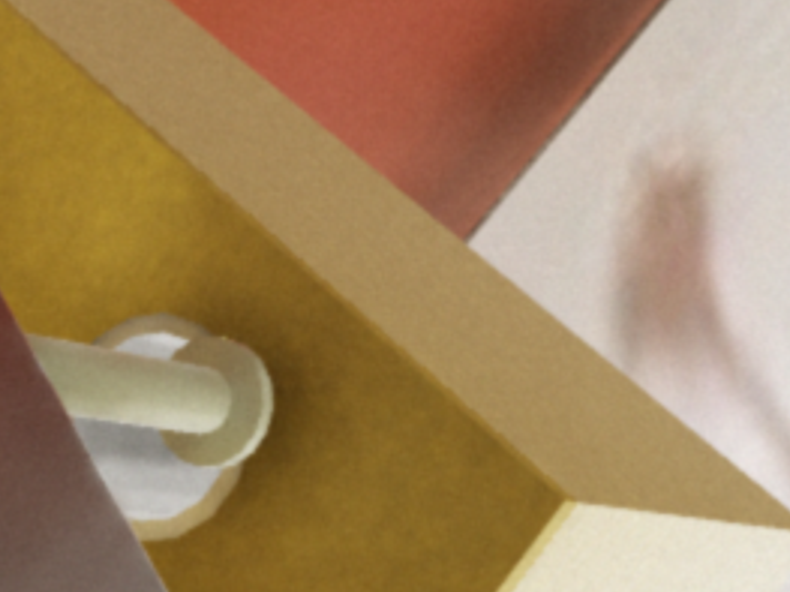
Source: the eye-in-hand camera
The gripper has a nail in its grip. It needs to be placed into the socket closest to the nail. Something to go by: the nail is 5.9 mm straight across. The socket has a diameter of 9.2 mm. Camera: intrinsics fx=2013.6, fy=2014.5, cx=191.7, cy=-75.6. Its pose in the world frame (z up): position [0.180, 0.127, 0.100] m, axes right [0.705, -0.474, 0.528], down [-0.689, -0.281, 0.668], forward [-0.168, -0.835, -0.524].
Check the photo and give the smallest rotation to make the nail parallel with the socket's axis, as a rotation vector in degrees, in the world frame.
[2, 0, -3]

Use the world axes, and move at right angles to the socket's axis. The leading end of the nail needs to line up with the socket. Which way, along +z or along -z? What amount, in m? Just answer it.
0.004 m -z

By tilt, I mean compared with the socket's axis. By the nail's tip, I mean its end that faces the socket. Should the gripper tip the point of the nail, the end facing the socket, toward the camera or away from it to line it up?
Away from it

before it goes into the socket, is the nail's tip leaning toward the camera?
yes

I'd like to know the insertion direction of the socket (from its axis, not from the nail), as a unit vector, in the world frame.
[0.00, -1.00, 0.00]

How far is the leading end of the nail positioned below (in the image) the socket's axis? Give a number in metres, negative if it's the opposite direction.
-0.002

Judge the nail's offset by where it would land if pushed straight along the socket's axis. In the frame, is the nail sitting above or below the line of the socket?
Above

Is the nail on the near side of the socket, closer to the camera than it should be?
Yes

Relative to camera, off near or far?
Near

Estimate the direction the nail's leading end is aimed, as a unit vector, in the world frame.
[0.04, -1.00, 0.04]

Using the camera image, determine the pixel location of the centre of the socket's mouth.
[151, 425]

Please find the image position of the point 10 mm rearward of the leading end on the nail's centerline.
[97, 382]

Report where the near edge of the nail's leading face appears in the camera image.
[272, 411]

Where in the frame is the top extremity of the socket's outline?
[166, 332]

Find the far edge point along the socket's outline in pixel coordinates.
[74, 412]

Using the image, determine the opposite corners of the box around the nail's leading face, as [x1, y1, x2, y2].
[164, 337, 272, 468]

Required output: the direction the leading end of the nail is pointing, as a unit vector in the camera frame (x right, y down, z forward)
[0.52, 0.28, 0.81]

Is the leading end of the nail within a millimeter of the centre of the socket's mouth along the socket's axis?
no

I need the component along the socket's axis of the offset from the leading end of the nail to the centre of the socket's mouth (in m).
0.006

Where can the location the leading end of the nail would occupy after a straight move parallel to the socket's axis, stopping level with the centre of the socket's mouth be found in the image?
[275, 412]

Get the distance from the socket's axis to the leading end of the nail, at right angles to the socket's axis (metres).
0.007
